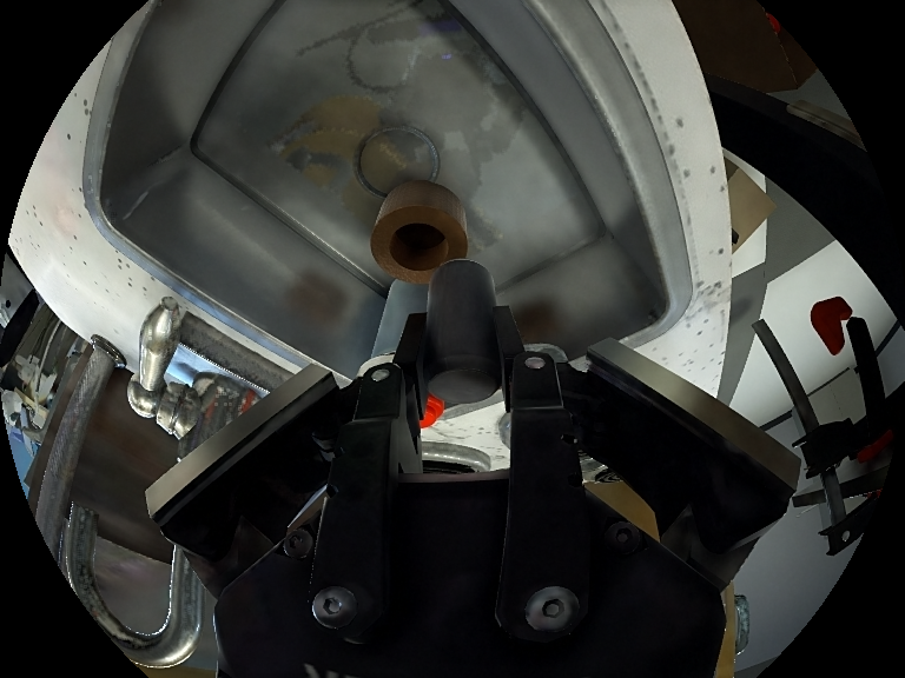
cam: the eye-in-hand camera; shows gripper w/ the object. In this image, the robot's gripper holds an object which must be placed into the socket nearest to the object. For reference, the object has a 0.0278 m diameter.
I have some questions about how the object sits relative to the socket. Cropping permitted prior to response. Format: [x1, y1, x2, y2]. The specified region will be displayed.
[320, 180, 590, 450]
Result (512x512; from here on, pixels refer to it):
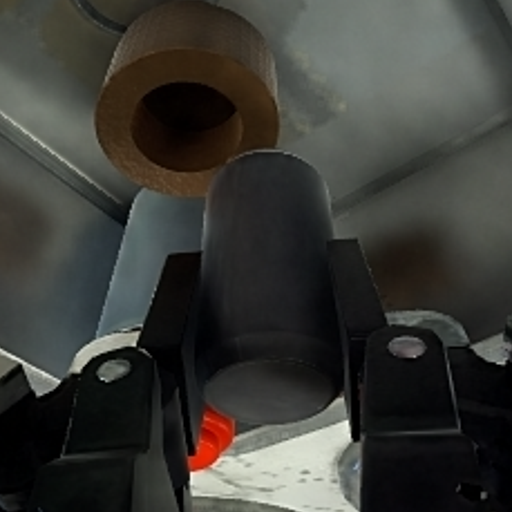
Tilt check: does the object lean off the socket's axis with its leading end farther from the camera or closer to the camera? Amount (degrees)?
1 deg farther
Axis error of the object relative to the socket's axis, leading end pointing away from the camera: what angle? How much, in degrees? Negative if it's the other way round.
1
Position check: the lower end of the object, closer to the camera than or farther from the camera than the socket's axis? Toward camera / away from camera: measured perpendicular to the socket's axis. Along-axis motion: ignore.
Farther
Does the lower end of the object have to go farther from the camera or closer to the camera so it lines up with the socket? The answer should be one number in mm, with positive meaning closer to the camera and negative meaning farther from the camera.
2
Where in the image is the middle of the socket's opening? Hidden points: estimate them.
(186, 129)
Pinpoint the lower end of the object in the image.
(267, 189)
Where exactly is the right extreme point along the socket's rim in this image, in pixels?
(242, 131)
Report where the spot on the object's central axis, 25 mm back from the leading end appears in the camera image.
(268, 268)
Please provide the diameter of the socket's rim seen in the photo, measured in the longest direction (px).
112
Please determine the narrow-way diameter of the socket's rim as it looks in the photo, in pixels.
90
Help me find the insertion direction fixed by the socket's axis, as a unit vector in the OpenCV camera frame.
[-0.01, -0.78, 0.62]
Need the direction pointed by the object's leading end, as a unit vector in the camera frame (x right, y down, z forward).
[0.01, -0.77, 0.64]
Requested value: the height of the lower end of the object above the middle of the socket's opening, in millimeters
20
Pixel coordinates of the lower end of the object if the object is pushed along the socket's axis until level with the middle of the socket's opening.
(265, 138)
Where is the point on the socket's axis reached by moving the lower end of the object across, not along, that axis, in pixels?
(179, 180)
